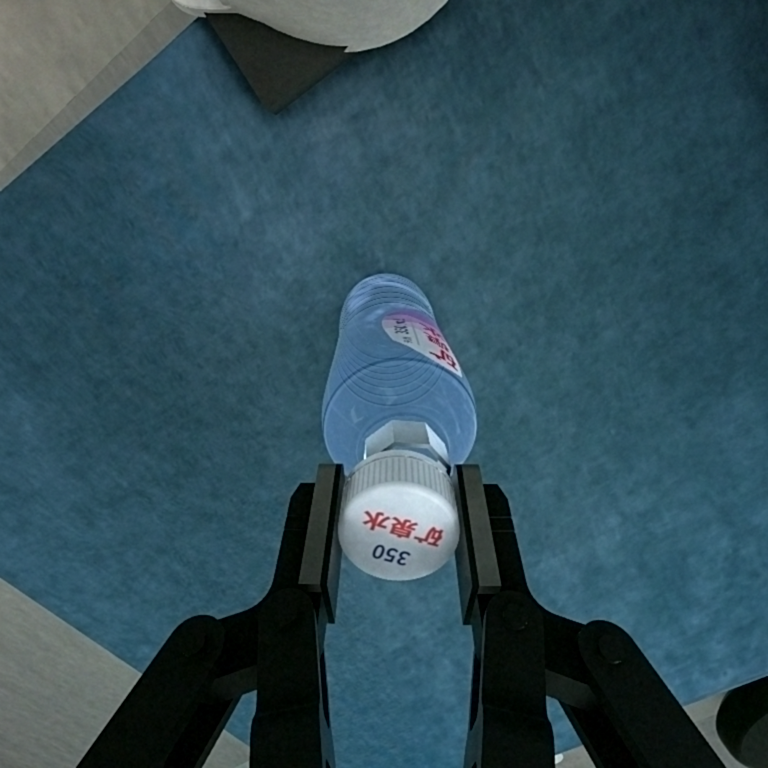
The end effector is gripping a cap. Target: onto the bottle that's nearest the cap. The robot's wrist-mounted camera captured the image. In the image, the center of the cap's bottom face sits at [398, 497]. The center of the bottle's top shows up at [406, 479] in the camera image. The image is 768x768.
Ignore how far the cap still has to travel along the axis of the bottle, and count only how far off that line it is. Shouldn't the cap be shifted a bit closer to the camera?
Yes
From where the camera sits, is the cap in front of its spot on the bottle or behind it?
behind
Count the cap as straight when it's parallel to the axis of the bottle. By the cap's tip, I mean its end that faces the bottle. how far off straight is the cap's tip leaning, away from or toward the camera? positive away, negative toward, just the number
+2°
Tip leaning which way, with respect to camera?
Away from the camera.
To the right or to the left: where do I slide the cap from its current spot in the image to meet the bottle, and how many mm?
To the right, 3.1 mm
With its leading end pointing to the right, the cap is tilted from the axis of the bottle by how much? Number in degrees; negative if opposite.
3
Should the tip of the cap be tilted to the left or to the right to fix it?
The tip should be tilted to the left.
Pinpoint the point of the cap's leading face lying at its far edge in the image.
[403, 540]
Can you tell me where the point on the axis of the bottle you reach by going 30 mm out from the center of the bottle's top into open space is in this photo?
[416, 553]
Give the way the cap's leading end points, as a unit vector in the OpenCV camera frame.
[0.02, -0.39, 0.92]
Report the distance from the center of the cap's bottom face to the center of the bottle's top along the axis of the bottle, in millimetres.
3.8
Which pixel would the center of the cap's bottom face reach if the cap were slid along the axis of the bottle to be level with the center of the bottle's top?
[397, 489]
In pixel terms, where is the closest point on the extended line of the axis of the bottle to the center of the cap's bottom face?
[407, 487]
